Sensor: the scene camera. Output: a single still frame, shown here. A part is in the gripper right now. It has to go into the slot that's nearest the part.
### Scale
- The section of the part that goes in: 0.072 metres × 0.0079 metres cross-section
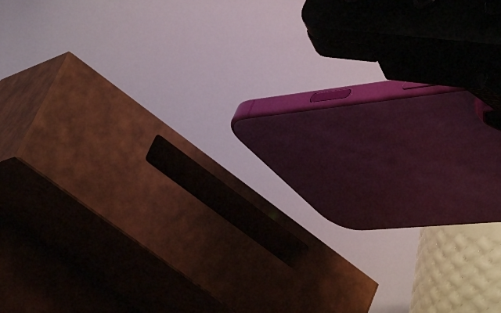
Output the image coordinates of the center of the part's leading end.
[283, 169]

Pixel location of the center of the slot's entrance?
[229, 204]

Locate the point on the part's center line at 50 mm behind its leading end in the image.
[388, 159]

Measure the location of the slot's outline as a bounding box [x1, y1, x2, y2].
[144, 132, 310, 273]

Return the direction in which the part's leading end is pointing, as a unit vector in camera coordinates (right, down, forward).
[-0.70, 0.08, 0.71]

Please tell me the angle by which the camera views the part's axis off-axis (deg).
46°

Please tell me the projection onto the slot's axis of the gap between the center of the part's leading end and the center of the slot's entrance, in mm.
13.3 mm

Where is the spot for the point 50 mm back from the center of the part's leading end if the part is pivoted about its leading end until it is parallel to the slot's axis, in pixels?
[373, 145]

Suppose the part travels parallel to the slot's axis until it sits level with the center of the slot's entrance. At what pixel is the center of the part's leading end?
[260, 175]

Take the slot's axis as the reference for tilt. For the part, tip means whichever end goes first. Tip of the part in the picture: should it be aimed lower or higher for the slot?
lower

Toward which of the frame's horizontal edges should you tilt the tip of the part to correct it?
Toward the bottom edge

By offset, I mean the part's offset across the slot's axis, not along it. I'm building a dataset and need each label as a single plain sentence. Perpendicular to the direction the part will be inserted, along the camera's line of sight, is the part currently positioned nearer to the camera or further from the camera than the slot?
It is positioned further from the camera.

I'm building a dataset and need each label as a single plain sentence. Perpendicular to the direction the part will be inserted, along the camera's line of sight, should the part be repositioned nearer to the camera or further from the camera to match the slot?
It should be repositioned nearer to the camera.

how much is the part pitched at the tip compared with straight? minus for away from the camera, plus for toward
+6°

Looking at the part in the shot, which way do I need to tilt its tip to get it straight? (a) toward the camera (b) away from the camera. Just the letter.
b

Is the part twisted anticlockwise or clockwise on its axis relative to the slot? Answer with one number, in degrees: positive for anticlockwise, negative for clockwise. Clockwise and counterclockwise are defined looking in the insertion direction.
0
